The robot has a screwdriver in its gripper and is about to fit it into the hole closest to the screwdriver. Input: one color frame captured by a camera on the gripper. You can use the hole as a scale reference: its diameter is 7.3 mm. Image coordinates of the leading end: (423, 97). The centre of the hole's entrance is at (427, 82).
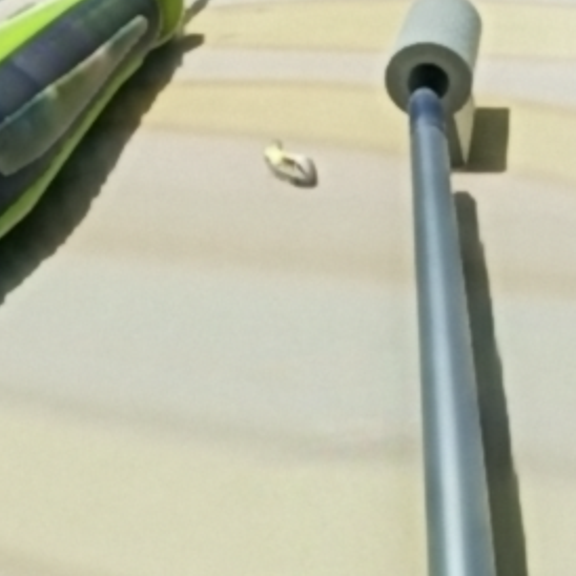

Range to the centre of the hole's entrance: 14.1 cm
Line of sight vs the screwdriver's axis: 26°
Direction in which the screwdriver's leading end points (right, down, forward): [-0.01, -0.67, 0.74]
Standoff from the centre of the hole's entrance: 6 mm
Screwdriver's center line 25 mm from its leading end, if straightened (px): (401, 177)
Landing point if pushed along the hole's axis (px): (428, 82)
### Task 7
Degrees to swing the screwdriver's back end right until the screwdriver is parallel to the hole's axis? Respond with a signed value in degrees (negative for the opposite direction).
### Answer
-9
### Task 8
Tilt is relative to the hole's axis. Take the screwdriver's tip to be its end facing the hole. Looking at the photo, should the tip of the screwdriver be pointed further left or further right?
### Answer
It should be pointed further right.
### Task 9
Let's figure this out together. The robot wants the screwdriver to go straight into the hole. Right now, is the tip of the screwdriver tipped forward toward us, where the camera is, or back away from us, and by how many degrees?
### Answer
Back away from us, 3 degrees.
